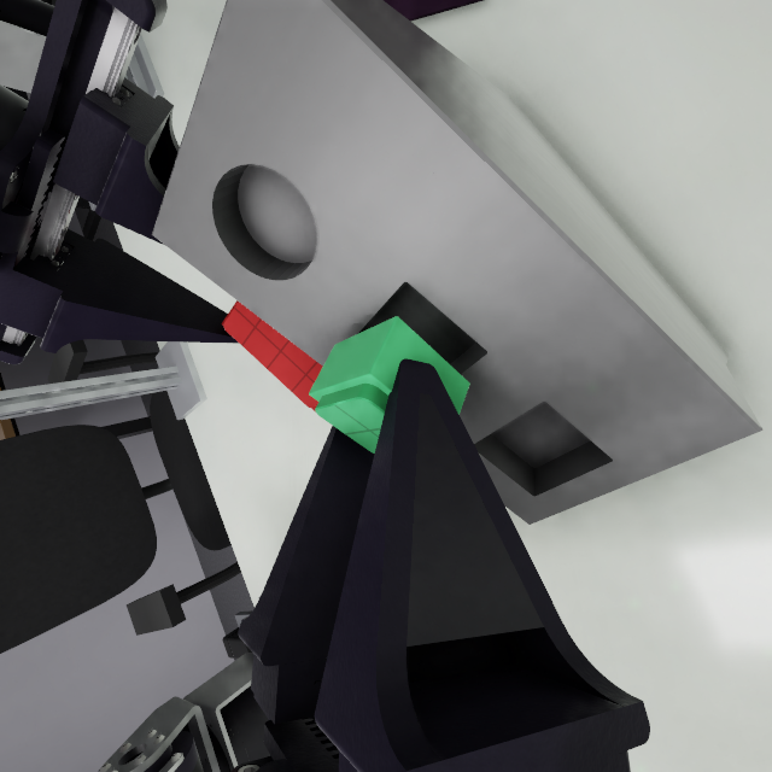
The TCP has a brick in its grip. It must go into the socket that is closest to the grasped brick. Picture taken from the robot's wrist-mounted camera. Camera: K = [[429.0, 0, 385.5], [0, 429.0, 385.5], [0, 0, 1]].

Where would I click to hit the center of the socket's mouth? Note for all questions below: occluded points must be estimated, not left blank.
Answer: (413, 349)
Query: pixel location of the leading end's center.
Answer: (399, 363)
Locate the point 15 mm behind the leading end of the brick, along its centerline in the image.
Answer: (381, 404)
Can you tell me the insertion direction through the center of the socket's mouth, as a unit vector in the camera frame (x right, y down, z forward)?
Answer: [0.27, -0.60, 0.75]
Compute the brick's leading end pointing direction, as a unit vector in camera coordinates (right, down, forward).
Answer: [0.36, -0.81, 0.47]
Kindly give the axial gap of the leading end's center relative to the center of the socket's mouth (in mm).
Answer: 10.4
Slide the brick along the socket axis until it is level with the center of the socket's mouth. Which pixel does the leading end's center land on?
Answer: (407, 345)
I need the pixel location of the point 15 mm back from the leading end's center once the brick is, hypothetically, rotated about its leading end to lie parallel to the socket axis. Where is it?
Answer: (386, 393)
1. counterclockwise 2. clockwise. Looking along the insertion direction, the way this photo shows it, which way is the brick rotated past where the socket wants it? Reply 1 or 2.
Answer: 2
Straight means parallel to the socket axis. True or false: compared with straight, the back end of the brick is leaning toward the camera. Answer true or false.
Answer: false
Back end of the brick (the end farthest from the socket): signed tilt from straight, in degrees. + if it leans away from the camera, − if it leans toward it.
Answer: 21°
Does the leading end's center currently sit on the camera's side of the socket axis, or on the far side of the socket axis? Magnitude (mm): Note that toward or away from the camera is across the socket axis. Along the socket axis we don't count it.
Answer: 0.7 mm to the camera's side
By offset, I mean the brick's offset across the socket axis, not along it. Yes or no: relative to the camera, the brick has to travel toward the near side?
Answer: No
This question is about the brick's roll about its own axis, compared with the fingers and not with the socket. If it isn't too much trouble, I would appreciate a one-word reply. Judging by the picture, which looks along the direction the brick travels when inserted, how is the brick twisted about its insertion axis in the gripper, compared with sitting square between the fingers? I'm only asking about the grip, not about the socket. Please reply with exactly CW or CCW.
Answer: CW
